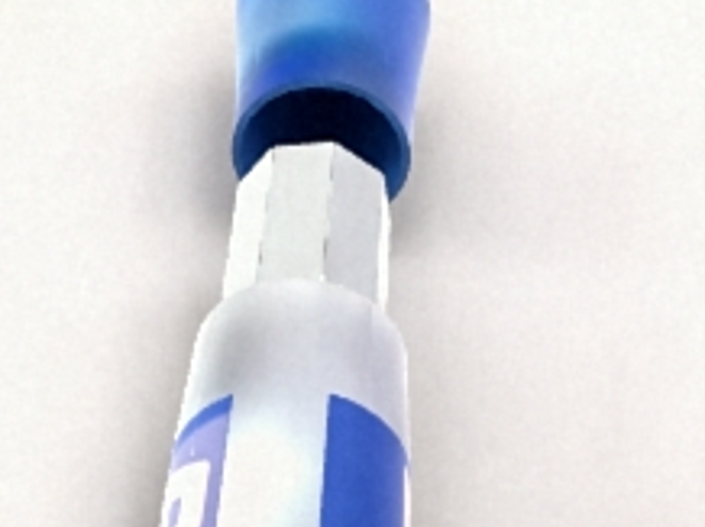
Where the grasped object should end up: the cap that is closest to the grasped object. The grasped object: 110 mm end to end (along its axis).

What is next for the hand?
Move the grasped object 1.6 mm away from the camera. Then guide it straight in.
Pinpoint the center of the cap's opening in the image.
(321, 156)
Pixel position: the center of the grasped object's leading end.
(314, 203)
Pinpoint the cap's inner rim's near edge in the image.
(327, 87)
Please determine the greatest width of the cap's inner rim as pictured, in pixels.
162
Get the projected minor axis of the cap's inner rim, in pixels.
131
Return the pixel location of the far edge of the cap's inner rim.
(315, 221)
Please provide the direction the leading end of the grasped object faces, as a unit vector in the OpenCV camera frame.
[0.03, -0.70, 0.71]
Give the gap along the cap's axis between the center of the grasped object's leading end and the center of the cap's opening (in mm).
8.9
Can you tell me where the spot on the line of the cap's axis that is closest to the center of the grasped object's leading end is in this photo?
(315, 218)
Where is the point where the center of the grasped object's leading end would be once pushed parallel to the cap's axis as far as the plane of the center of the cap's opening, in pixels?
(320, 141)
